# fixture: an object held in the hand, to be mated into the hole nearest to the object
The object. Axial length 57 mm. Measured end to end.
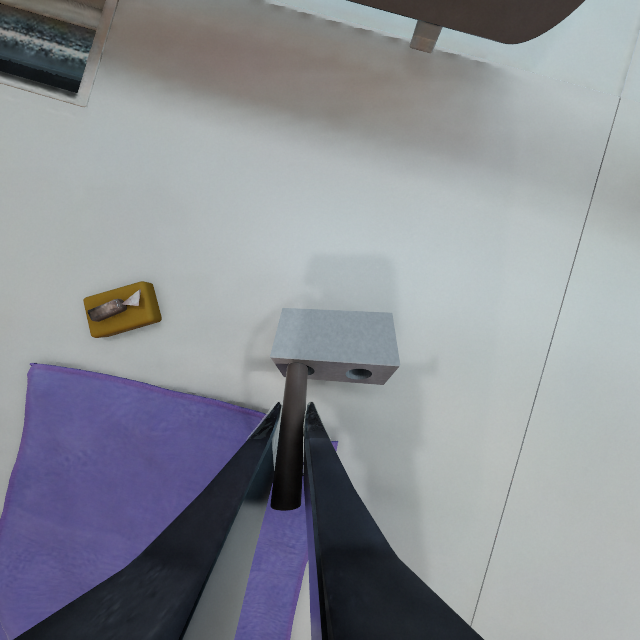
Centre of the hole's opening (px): x=302, y=370
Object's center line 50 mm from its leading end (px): x=288, y=481
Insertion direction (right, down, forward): [0.09, -0.82, 0.56]
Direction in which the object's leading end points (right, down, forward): [0.01, -0.81, 0.59]
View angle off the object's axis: 68.3°
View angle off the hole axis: 71.8°
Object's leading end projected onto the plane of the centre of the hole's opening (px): x=297, y=366
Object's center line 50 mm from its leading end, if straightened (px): x=279, y=480

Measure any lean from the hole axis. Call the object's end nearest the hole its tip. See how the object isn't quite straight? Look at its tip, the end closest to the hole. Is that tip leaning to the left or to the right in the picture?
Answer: Left

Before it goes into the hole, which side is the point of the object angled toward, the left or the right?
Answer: It's angled toward the left.
